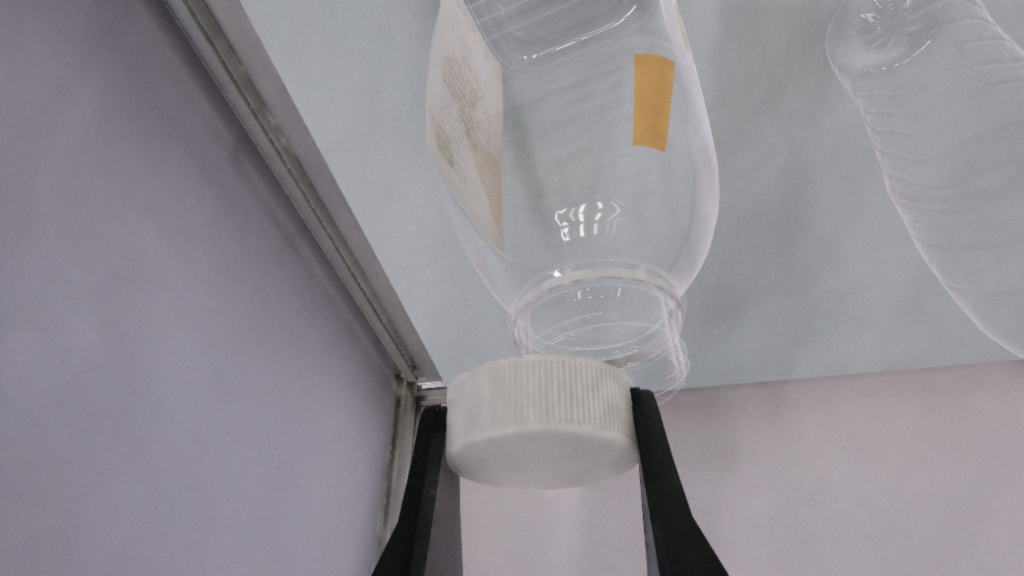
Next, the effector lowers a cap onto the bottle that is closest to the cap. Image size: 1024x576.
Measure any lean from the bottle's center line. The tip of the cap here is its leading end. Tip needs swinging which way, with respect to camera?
Away from the camera.
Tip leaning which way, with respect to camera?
Toward the camera.
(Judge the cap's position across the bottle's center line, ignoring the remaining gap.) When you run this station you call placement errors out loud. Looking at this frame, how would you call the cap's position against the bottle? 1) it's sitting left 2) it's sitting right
1
